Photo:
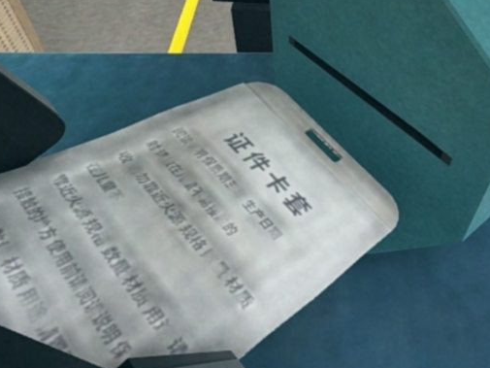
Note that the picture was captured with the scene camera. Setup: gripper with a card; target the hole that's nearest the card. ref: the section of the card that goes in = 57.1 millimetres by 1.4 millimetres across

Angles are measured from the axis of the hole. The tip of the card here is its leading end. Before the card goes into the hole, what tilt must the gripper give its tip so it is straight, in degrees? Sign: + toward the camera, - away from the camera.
+12°

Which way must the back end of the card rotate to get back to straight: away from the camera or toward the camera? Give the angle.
Away from the camera, 12°

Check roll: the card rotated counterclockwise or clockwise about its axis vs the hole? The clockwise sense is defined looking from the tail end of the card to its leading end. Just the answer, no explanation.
clockwise

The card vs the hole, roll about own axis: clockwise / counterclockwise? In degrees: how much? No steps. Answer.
9° clockwise

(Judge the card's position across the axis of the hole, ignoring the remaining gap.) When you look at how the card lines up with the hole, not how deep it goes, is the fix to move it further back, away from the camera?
No

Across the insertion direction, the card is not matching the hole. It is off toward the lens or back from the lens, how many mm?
Back from the lens, 2.7 mm.

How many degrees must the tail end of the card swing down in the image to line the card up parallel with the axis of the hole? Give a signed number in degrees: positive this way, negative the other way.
2

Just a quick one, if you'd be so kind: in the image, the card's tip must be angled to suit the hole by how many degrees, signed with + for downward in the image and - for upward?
-2°

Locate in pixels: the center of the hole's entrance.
(359,92)

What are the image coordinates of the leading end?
(333,139)

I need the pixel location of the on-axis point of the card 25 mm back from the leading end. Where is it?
(261,178)

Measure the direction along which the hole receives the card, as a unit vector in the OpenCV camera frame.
[0.76, -0.45, 0.47]

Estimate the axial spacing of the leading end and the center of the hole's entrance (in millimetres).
13.2

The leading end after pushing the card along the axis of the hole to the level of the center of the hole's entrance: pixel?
(368,117)

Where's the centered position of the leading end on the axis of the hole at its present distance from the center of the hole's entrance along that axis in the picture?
(323,112)
